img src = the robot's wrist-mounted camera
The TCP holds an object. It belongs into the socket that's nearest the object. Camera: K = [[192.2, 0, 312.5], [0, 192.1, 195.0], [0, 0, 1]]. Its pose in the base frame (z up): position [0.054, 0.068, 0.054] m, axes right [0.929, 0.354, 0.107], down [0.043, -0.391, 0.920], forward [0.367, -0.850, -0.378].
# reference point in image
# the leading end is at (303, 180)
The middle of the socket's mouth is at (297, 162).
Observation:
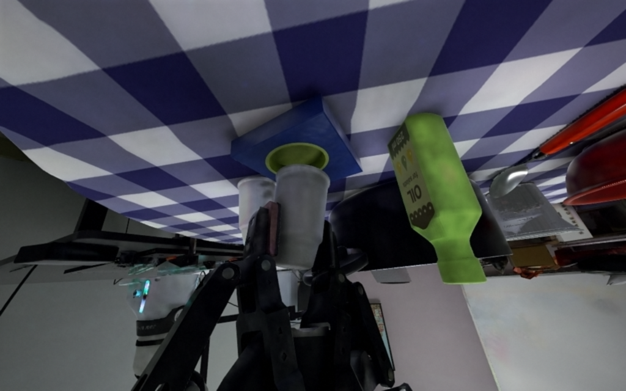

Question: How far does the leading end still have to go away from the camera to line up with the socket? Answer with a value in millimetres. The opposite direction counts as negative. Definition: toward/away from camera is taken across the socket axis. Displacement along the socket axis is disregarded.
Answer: -5.5
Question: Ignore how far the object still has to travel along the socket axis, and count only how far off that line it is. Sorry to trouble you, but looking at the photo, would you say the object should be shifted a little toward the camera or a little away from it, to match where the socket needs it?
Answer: toward
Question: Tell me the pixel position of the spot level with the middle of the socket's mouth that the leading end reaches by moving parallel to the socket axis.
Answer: (301, 165)
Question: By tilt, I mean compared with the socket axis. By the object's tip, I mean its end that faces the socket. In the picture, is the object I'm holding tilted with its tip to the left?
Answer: No
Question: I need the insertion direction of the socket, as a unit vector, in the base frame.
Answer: [0.00, 0.00, -1.00]
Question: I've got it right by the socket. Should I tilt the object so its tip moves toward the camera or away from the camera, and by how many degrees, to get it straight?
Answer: Tip toward the camera, 5.2°
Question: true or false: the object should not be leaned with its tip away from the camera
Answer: true
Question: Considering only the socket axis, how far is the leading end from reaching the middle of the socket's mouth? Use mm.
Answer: 14.2 mm
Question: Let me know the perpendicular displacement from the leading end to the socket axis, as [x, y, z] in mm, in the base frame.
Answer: [-4.8, 4.1, 0.0]
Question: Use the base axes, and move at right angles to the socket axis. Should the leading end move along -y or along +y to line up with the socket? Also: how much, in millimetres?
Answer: 4.1 mm +y
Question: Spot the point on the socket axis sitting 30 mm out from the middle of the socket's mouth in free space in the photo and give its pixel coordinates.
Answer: (300, 195)
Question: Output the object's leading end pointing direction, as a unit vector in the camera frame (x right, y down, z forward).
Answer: [0.09, -0.88, 0.46]
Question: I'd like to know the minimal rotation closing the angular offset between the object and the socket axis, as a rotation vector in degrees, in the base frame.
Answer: [1, 12, 0]
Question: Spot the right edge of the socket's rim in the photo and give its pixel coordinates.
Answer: (325, 160)
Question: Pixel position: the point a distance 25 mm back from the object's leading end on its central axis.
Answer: (299, 207)
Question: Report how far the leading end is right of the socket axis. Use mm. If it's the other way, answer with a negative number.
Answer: 3.1
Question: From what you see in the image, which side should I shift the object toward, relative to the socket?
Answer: The left
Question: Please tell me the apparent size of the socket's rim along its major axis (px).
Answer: 57
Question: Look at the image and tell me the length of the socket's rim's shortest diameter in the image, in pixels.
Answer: 31
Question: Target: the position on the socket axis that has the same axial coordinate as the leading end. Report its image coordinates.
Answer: (299, 177)
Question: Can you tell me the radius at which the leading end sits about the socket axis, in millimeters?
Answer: 6.3
